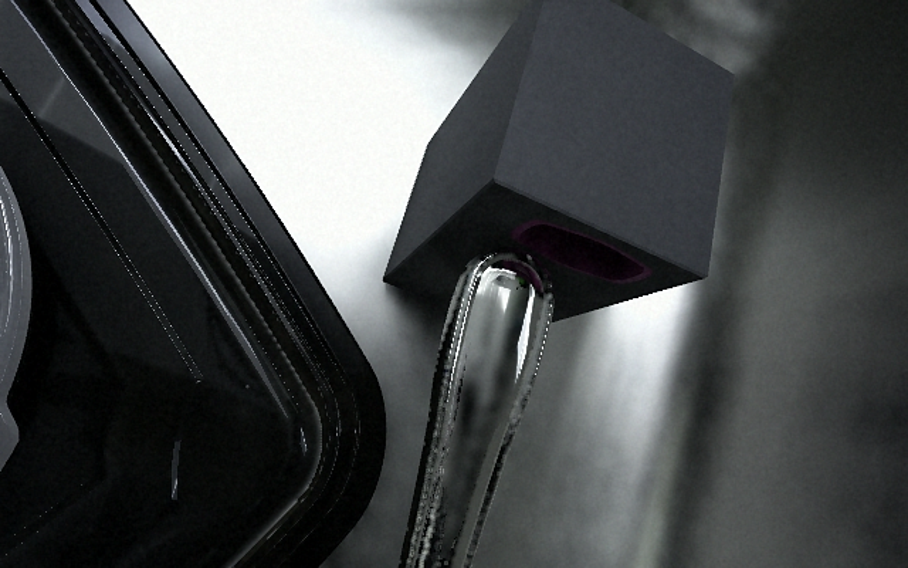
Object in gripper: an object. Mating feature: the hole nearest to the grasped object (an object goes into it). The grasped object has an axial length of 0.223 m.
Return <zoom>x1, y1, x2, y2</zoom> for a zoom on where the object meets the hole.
<zoom>240, 48, 760, 568</zoom>
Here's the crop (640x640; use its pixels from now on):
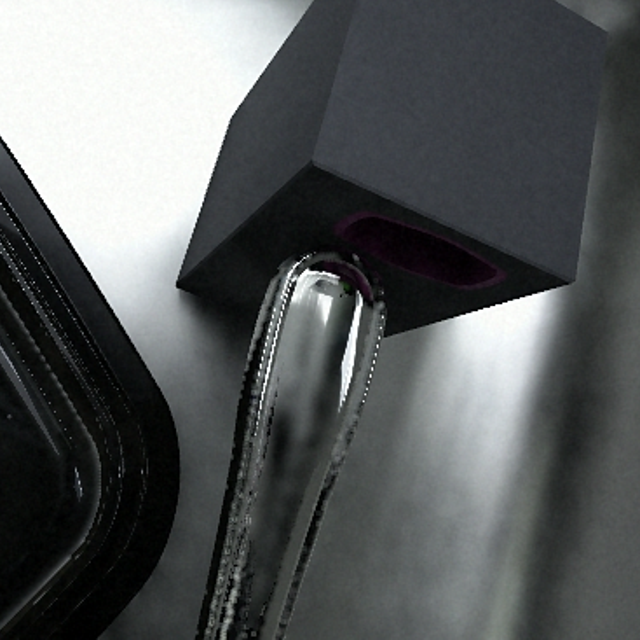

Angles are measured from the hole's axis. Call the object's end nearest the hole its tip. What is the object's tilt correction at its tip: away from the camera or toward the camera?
The tip needs 3.8° away from the camera.

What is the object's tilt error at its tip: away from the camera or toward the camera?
The tip is off by 3.8° toward the camera.

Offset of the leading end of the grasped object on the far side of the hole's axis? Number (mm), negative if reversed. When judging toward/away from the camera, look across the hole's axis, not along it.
4.8

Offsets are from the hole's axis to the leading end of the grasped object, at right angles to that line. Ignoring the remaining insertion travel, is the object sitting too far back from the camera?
Yes.

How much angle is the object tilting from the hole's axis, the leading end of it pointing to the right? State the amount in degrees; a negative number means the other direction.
0.6

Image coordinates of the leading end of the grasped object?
(341, 250)

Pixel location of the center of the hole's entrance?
(419, 253)

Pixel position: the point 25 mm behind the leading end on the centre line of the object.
(303, 397)

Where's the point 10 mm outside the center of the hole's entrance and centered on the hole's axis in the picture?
(406, 312)

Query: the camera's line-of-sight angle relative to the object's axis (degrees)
70.6 deg

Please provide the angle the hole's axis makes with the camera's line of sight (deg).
65.6 deg

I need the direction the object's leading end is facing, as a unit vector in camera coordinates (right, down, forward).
[0.27, -0.93, 0.25]

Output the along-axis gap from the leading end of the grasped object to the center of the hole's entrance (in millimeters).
0.3 mm

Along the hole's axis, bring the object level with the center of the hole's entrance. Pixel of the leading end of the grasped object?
(341, 248)

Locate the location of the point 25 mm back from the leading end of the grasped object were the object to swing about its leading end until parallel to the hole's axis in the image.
(304, 395)
